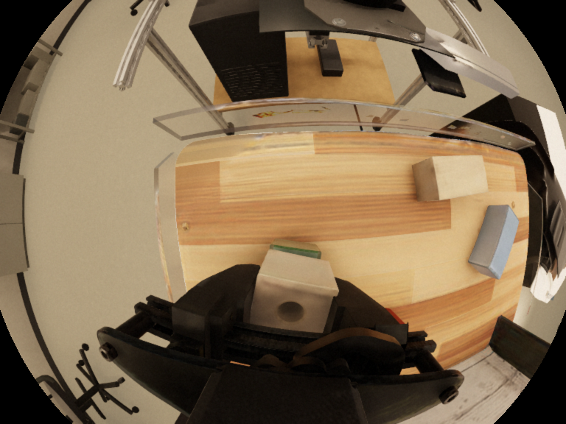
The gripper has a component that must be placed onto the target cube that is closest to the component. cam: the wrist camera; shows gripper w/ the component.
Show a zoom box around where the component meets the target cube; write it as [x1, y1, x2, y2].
[240, 220, 360, 340]
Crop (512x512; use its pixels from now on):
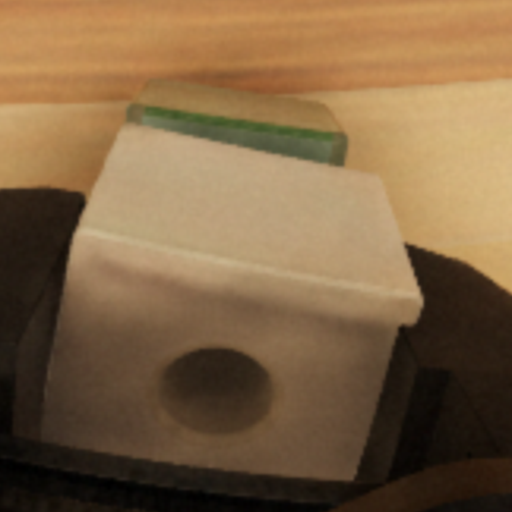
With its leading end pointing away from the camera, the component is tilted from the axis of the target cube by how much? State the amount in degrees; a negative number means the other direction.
-9.2
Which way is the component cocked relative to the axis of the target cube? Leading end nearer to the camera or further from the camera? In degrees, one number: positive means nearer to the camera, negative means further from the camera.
+9.2
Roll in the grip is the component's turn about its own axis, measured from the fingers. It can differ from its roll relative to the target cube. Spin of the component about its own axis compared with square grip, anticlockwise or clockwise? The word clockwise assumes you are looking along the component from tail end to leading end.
Clockwise
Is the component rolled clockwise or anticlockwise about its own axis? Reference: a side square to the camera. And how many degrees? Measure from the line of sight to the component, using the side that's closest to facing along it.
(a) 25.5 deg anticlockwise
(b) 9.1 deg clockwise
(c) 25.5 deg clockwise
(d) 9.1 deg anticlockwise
b
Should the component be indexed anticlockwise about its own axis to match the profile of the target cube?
Yes
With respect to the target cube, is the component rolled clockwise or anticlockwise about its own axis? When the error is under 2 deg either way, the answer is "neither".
Clockwise
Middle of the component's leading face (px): (225, 256)
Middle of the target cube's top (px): (222, 227)
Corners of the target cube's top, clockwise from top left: (127, 102), (350, 134), (311, 341), (99, 311)
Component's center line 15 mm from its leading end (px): (220, 324)
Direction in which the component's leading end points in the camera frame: [0.08, -0.16, 0.98]
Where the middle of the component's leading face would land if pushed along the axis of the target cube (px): (225, 228)
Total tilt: 9.3 deg
